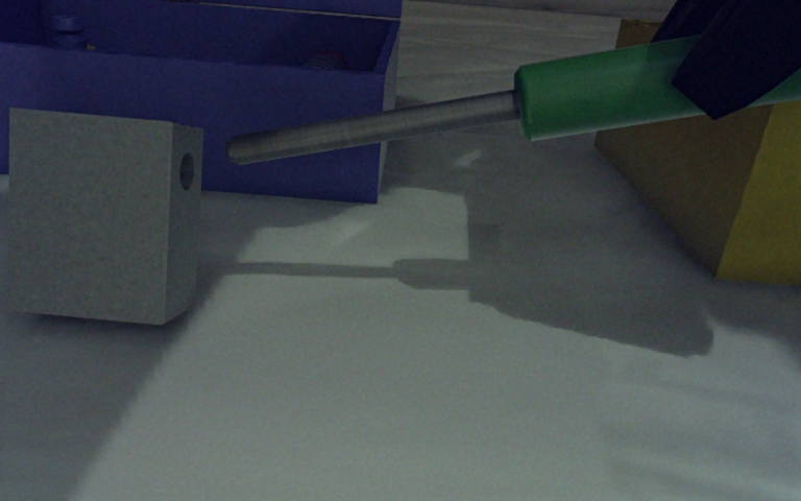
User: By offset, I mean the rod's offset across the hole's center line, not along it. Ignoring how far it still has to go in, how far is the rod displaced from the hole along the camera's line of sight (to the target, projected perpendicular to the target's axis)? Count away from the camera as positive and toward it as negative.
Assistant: -2 mm
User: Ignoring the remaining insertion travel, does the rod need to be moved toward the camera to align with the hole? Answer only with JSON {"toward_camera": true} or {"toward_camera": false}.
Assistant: {"toward_camera": false}
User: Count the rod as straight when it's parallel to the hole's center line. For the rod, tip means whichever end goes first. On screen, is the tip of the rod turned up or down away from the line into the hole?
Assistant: down
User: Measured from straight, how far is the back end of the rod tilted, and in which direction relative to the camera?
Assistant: 4°, toward the camera
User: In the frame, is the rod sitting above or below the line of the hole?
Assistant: Above
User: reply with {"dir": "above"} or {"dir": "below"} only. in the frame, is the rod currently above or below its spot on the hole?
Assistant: {"dir": "above"}
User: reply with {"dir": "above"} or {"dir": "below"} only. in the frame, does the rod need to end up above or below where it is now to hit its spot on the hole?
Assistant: {"dir": "below"}
